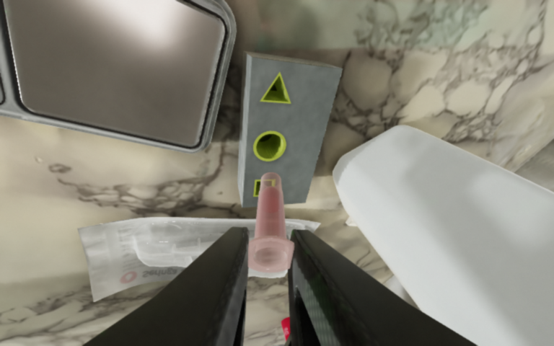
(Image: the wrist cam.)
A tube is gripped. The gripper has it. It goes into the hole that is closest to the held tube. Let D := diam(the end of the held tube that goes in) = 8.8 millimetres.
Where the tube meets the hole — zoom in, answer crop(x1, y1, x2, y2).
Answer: crop(190, 50, 380, 240)
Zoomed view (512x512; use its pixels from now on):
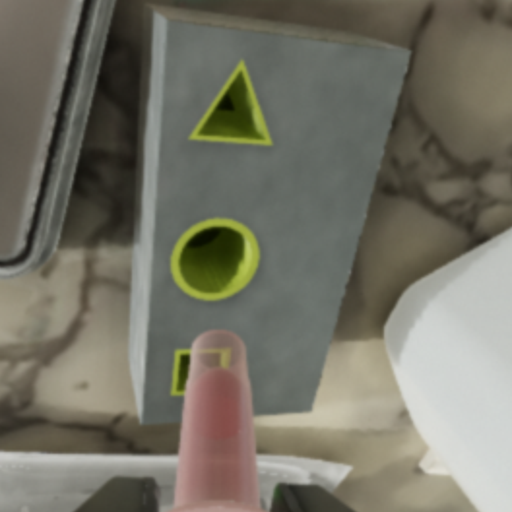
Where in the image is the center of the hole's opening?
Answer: (215, 261)
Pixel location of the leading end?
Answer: (218, 351)
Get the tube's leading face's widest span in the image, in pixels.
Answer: 55 px
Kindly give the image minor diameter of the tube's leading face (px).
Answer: 43 px
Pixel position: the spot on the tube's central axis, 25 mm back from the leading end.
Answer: (217, 494)
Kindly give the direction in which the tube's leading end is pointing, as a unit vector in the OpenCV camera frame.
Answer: [-0.02, -0.58, 0.81]
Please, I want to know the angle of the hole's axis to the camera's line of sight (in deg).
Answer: 30°
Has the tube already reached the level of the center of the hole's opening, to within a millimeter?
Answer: no
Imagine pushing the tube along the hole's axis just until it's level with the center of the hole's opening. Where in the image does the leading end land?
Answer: (191, 283)
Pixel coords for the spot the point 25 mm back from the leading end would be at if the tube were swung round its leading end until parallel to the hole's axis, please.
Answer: (272, 486)
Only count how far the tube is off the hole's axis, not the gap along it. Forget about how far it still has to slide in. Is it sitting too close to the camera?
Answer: No
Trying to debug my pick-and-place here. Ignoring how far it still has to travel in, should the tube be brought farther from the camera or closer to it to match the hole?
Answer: Closer
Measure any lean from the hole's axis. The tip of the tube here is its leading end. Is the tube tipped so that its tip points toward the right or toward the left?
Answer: Its tip points toward the right.
